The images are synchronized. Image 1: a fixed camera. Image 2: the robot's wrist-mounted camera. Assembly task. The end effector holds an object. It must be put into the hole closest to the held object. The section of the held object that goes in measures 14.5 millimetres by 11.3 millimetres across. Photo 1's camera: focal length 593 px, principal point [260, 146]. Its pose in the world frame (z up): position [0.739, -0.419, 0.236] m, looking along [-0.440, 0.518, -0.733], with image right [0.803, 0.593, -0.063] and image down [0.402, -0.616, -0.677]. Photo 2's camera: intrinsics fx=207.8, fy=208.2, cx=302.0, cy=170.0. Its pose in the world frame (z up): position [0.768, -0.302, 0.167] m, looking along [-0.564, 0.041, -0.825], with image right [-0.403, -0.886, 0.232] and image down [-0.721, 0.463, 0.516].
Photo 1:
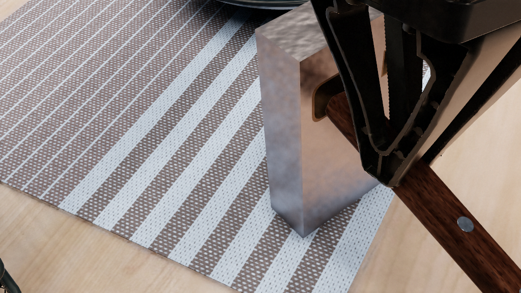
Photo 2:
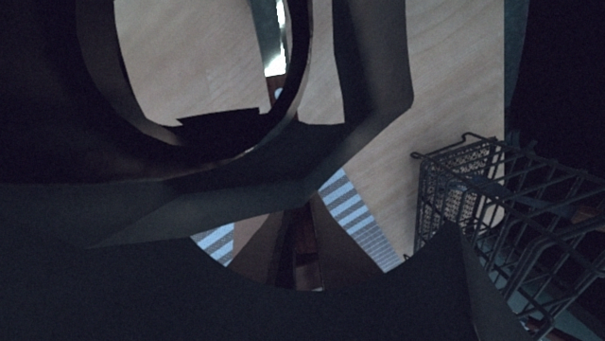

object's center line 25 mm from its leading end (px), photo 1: [383, 147]
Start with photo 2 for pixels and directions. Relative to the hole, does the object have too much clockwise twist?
Yes.
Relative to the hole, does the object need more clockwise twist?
No.
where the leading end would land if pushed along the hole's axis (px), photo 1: [330, 91]
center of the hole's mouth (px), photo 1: [334, 93]
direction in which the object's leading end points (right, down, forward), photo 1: [-0.57, -0.73, 0.38]
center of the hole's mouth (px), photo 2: [305, 250]
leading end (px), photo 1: [340, 97]
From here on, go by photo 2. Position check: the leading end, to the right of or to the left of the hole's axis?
right
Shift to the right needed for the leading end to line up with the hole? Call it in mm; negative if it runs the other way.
-2.2
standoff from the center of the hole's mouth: 4.9 mm
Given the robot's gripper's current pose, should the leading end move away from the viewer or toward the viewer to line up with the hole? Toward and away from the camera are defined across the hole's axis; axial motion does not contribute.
away
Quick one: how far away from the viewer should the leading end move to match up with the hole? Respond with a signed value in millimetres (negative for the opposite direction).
2.3
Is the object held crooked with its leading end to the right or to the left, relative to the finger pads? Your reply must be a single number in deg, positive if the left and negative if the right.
0
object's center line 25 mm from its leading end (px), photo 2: [302, 213]
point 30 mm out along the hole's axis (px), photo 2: [298, 218]
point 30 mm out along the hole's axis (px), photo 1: [393, 137]
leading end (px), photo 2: [308, 248]
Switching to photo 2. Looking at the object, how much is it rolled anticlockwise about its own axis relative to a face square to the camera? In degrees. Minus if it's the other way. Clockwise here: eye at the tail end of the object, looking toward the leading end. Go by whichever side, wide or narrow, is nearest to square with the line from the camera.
-5
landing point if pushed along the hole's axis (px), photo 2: [309, 253]
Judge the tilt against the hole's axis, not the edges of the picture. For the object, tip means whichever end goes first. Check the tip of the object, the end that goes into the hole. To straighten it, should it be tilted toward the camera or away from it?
Away from it
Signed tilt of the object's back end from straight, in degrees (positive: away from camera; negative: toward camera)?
+15°
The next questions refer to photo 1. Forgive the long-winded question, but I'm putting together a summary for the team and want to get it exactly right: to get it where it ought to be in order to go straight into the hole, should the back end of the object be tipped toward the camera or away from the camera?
Toward
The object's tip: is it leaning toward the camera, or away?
toward
